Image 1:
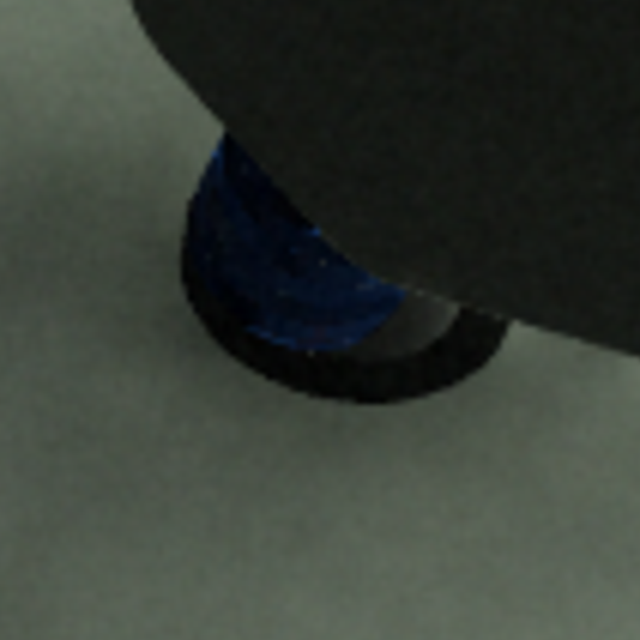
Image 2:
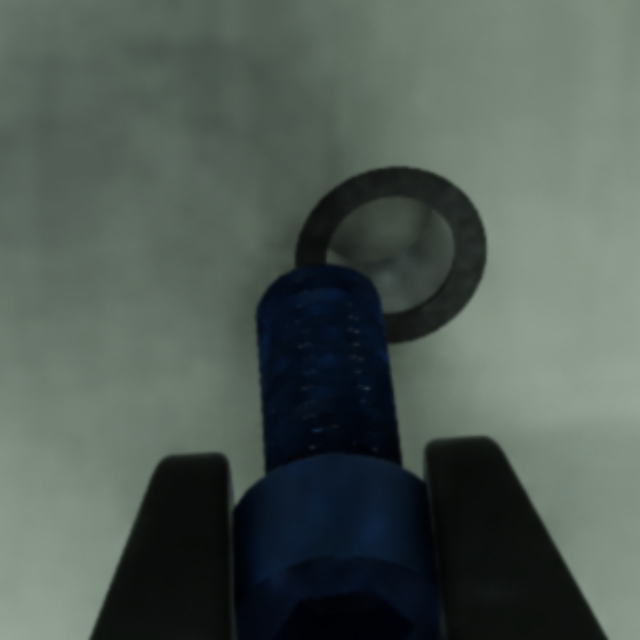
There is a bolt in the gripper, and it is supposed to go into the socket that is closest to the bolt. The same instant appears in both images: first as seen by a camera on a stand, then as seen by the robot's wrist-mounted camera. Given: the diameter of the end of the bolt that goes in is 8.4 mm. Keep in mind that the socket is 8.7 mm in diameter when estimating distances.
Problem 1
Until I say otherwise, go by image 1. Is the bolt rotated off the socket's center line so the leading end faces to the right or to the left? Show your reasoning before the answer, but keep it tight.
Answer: Leading end at [295, 254]
10 mm back along its center line: [377, 109]
If it were straight, that would be at [331, 52]
The difference has a component of 56.3 px to the right
At about 30.95 px/mm, that's 56.3 / 30.95 = 1.8 mm
Its back end leans asin(1.8 / 10) = 10° that way, so its leading end points to the left
Answer: Left
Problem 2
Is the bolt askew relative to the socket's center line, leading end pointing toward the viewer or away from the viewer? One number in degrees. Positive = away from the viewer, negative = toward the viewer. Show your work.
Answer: Leading end at [295, 254]
10 mm back along its center line: [377, 109]
If it were straight, that would be at [331, 52]
The difference has a component of 38.1 px toward the viewer
At about 20.88 px/mm, that's 38.1 / 20.88 = 1.8 mm
Its back end leans asin(1.8 / 10) = 10° that way, so its leading end points away from the viewer
Answer: 10
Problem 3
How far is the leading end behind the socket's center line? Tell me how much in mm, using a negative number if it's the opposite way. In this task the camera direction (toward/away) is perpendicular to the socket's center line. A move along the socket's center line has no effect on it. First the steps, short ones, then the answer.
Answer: Image 1: leading end at [295, 254], socket at [351, 274]
Image 2: leading end at [318, 309], socket at [390, 257]
Let g be the gap along the axis, d the offset away from image 1's camera, and s the offset to the right in image 1
s ≈ -2.1 mm
In image 1 it looks 0.3 mm out along the axis: 0.68 g + 0.74 d + 0.01 s = 0.3
In image 2 it looks -5.5 mm across the axis (right is positive): 0.98 d + 0.19 s = -5.5
Solving: g = 6.1 mm, d = -5.2 mm
Answer: -5.2
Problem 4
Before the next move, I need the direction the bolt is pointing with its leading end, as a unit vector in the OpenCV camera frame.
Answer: [-0.45, 0.40, 0.80]
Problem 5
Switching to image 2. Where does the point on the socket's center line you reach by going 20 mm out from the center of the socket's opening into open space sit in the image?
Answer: [438, 386]
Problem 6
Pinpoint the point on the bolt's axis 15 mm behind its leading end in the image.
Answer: [328, 463]
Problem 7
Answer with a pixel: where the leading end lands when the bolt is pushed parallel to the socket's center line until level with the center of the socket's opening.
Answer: [308, 272]
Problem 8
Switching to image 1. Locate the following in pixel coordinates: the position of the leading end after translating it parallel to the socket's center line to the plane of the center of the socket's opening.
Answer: [276, 362]
